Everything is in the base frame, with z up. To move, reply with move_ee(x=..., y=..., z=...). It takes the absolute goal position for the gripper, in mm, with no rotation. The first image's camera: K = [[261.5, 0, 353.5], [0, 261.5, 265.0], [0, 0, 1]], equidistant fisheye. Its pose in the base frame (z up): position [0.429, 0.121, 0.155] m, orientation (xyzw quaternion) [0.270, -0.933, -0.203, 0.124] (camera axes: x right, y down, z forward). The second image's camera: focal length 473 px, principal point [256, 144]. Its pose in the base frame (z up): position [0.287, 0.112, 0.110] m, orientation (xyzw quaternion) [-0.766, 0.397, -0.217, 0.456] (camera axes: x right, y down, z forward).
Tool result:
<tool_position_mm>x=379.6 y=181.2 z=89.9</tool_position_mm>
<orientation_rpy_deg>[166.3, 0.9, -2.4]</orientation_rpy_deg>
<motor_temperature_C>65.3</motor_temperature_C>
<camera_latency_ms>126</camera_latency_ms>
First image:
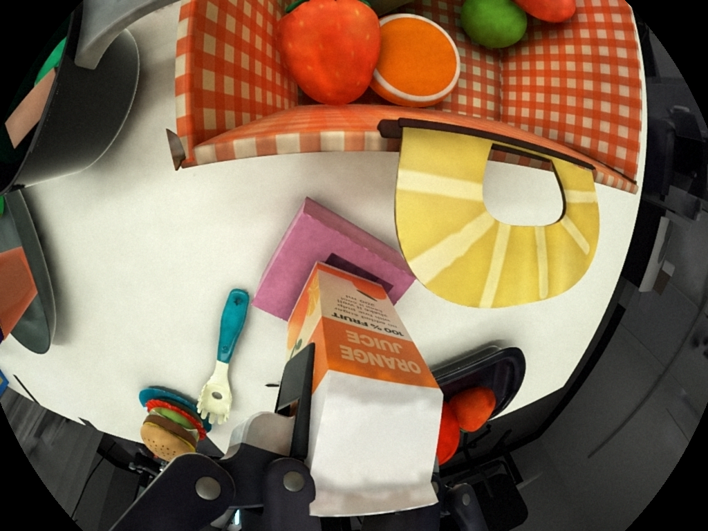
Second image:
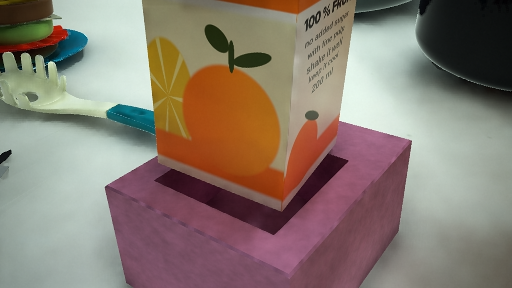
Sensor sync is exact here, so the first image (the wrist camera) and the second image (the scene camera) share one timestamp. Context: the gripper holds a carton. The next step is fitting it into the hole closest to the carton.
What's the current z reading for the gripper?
89.9 mm

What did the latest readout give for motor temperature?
65.3 C
